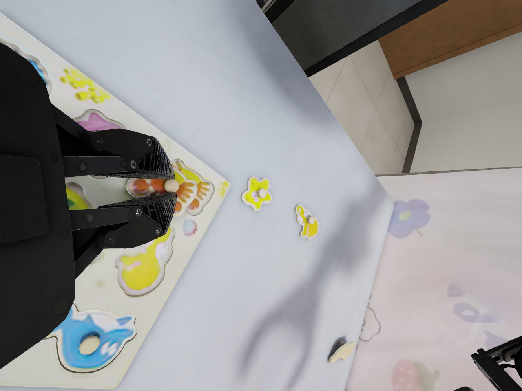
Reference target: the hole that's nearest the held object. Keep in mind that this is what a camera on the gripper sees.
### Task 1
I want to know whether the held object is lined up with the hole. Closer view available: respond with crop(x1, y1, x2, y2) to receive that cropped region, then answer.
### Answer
crop(80, 90, 280, 290)
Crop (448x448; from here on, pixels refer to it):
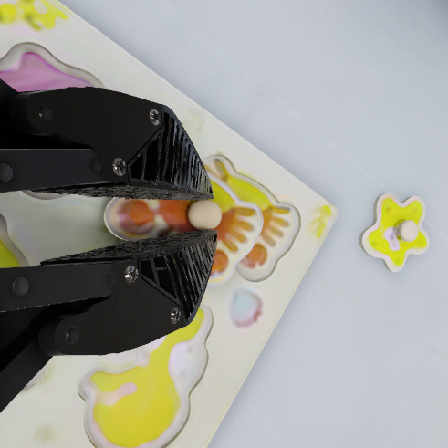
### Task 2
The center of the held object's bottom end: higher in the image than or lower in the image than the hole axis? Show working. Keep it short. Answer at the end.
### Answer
Leading end at (190, 218), hole at (238, 221)
Gap along the axis ≈ 12.0 mm
Pushed straight in, it lands at (183, 218)
Its miss has a component of 2.2 px up in the image
Scale that way ≈ 2.14 px/mm
Offset = 2.2 / 2.14 = 1.0 mm
Final answer: Higher
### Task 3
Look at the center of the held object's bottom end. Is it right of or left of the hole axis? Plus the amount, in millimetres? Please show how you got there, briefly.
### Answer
Leading end at (190, 218), hole at (238, 221)
Gap along the axis ≈ 12.0 mm
Pushed straight in, it lands at (183, 218)
Its miss has a component of 54.1 px left
Scale that way ≈ 2.24 px/mm
Offset = 54.1 / 2.24 = 24.2 mm
Final answer: 24.2 mm left
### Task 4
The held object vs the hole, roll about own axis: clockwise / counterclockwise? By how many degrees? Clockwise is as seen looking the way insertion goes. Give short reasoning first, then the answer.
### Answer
Across its leading end, its midline runs from (159, 261) to (218, 178)
Matched to the hole, that would run from (159, 261) to (218, 178)
So it's rolled about 0°
Final answer: 0°
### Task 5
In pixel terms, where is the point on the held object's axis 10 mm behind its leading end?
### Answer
(198, 218)
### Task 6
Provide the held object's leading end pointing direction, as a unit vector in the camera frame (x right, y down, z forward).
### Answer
[-0.69, -0.02, 0.72]
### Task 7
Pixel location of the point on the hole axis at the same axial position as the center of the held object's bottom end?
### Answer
(246, 220)
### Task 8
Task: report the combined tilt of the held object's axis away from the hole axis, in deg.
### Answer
7
